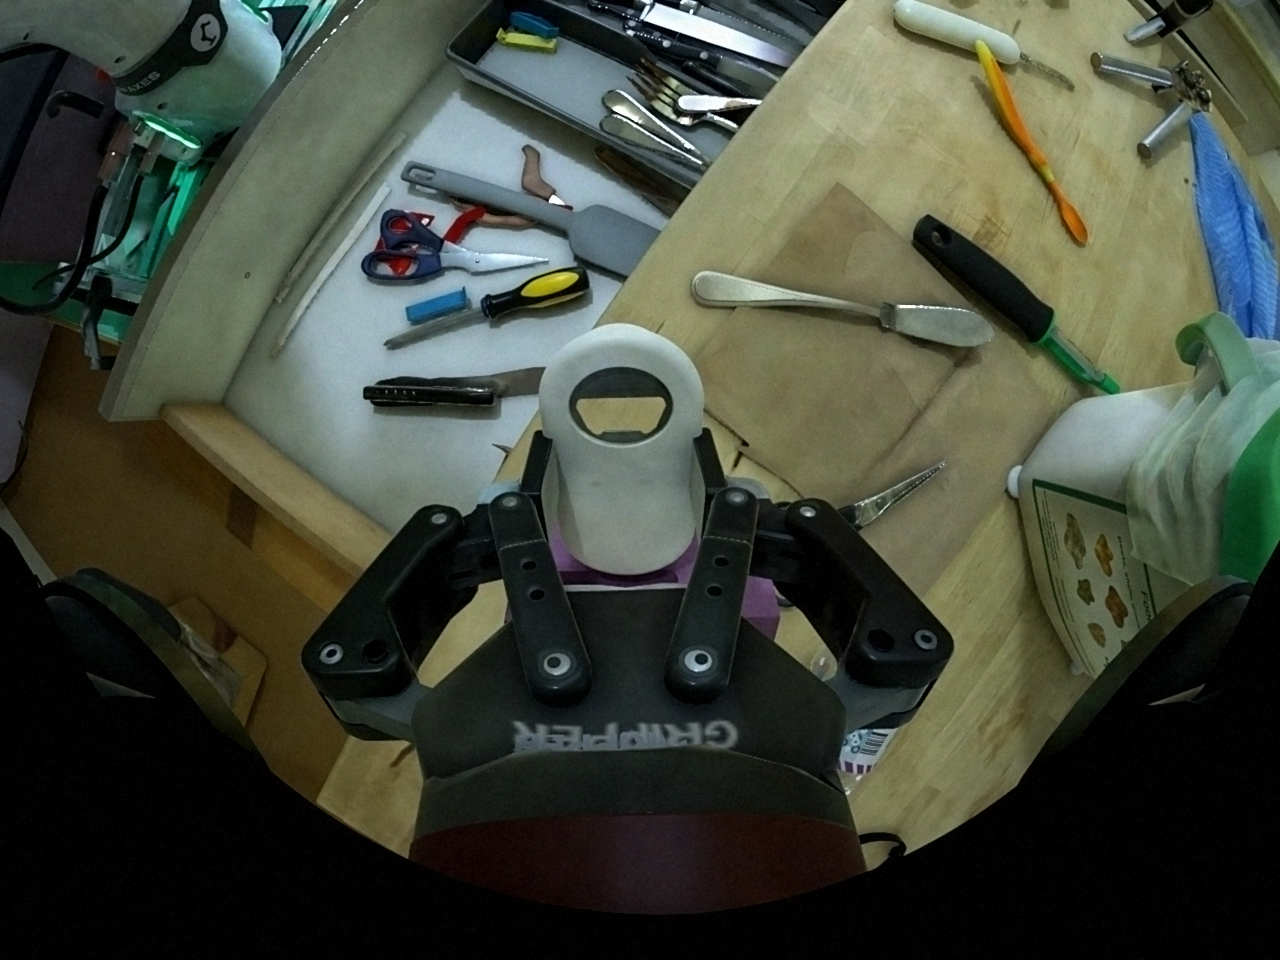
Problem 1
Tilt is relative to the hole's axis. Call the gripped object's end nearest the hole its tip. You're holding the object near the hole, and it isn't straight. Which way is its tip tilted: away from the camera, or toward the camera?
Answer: away
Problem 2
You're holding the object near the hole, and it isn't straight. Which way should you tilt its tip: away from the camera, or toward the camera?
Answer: toward
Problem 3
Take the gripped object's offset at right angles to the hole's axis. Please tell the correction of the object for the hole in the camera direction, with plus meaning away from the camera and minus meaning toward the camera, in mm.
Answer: -5 mm
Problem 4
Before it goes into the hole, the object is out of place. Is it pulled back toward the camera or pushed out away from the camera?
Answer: Pushed out
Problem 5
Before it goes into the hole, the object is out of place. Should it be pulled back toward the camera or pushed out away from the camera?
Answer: Pulled back
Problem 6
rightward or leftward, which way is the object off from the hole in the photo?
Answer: rightward
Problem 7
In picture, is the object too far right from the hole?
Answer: Yes
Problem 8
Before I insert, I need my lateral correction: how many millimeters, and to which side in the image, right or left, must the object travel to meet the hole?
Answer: 7 mm, left
